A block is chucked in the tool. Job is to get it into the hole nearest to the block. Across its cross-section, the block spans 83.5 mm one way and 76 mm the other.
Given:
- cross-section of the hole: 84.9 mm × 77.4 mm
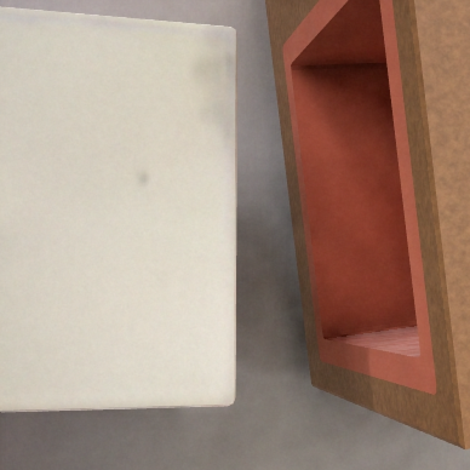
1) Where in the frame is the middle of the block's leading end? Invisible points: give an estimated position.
(224, 232)
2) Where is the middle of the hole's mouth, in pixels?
(344, 187)
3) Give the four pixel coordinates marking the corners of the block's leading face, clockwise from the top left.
(238, 25), (235, 406), (215, 379), (217, 109)
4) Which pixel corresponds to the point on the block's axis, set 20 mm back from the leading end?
(136, 229)
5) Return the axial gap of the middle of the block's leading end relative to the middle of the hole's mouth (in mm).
27.8
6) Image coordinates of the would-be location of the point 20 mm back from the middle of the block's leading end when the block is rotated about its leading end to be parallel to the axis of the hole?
(137, 240)
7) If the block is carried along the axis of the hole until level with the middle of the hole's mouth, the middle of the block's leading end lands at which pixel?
(337, 221)
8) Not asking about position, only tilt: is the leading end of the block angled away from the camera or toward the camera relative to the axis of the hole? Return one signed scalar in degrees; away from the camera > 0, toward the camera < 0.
-5
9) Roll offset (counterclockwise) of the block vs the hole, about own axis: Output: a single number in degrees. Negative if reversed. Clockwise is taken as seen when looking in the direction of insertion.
1
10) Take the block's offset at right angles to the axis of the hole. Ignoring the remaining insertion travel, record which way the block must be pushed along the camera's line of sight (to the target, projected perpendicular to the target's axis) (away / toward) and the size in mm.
Toward, 10.5 mm
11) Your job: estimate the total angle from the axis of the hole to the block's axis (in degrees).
9
